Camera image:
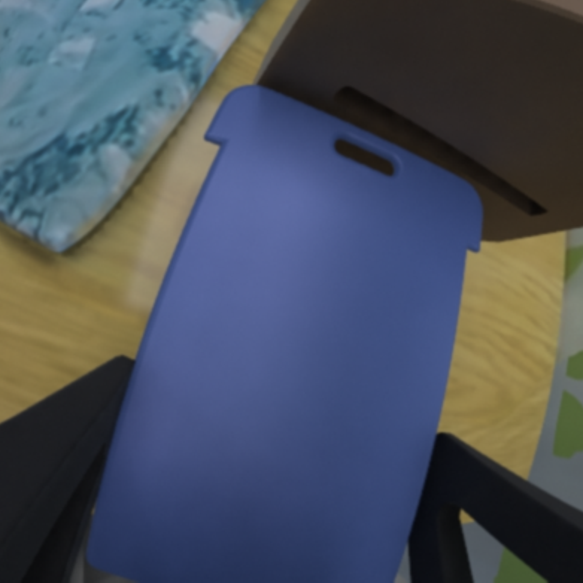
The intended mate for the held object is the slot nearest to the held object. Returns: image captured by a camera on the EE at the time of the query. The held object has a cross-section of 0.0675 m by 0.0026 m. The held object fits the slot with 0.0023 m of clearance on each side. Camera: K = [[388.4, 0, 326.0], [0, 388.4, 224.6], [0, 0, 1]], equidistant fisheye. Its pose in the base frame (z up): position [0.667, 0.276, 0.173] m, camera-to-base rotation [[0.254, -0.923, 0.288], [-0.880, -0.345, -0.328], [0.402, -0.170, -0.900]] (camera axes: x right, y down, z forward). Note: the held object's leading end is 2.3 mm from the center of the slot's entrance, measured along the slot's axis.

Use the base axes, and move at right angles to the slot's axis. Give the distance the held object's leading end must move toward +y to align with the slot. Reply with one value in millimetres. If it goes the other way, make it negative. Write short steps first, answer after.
Move to the right ≈ 22.6 mm, along [0.00, -0.85, 0.52]
Move further from the camera ≈ 8.1 mm, along [0.00, -0.52, -0.85]
y: 22.6 × -0.85 + 8.1 × -0.52 = -23.4 mm
=> -23.4

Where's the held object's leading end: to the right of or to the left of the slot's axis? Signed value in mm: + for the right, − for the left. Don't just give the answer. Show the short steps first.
Leading end at [370, 135], slot at [460, 161]
Gap along the axis ≈ 2.3 mm
Pushed straight in, it lands at [372, 127]
Its miss has a component of 93.0 px to the left
Scale that way ≈ 4.11 px/mm
Offset = 93.0 / 4.11 = 22.6 mm
=> -22.6

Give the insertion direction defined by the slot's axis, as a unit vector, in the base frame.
[1.00, 0.00, 0.00]

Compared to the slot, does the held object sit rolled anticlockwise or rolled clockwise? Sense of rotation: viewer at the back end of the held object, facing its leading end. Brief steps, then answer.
Across its leading end, its midline runs from [254, 84] to [469, 183]
Matched to the slot, that would run from [259, 73] to [459, 189]
So it's rolled about 8° anticlockwise
=> Anticlockwise

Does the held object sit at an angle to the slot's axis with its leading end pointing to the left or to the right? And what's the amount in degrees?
1 deg left

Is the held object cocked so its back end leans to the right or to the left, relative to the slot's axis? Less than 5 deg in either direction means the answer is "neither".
neither

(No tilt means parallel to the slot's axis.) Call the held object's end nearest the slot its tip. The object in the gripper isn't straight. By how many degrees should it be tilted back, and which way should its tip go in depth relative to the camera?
7°, tip toward the camera

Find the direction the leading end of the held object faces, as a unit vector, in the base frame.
[0.99, -0.05, -0.12]

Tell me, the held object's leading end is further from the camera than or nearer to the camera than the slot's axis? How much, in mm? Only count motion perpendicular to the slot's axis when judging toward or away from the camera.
8.1 mm nearer

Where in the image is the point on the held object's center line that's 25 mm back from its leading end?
[347, 229]

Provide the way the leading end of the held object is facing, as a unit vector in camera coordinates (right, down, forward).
[0.25, -0.88, 0.41]

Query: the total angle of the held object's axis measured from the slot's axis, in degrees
7
